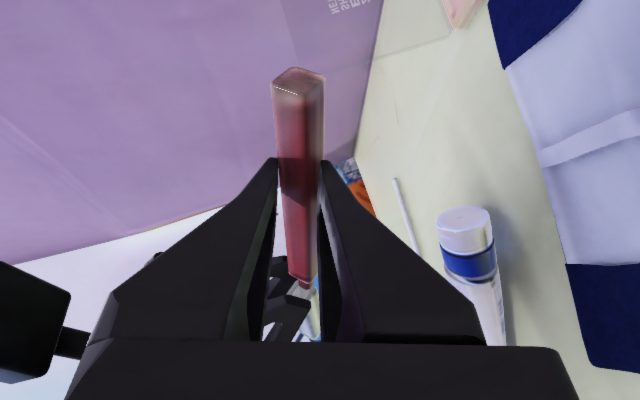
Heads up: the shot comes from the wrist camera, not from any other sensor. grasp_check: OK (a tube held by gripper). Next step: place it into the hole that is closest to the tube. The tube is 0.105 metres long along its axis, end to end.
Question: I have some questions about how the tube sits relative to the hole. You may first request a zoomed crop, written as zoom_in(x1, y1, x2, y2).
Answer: zoom_in(260, 220, 360, 320)
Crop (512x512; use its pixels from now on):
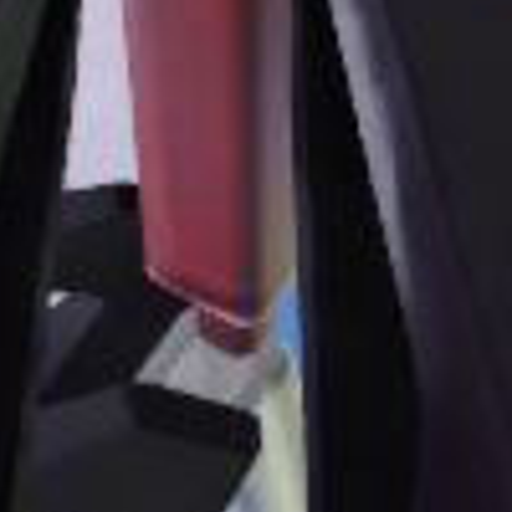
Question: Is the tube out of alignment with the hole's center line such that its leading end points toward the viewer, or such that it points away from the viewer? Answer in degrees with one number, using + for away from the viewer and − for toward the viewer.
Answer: -0.8
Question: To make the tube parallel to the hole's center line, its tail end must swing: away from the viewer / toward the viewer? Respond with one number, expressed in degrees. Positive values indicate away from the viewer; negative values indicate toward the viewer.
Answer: -0.8
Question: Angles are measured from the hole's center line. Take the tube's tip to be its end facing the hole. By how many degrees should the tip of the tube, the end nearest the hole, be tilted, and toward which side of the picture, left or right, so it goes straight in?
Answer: 7.4° to the right
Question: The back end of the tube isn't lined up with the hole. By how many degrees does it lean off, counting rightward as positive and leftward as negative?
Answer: +7.4°
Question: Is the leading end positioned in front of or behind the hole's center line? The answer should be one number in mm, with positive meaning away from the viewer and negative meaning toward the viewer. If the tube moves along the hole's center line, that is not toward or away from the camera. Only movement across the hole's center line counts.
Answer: 3
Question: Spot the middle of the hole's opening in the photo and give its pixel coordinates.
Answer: (210, 374)
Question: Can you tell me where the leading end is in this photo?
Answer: (236, 322)
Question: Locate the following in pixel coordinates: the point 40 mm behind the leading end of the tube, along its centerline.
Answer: (224, 50)
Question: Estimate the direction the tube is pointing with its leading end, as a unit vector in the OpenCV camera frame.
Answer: [0.00, 0.68, 0.73]
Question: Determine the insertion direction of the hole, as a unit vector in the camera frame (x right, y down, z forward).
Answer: [0.12, 0.63, 0.76]
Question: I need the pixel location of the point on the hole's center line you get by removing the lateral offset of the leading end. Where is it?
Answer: (207, 366)
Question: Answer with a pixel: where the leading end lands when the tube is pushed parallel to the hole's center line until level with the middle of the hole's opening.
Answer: (238, 330)
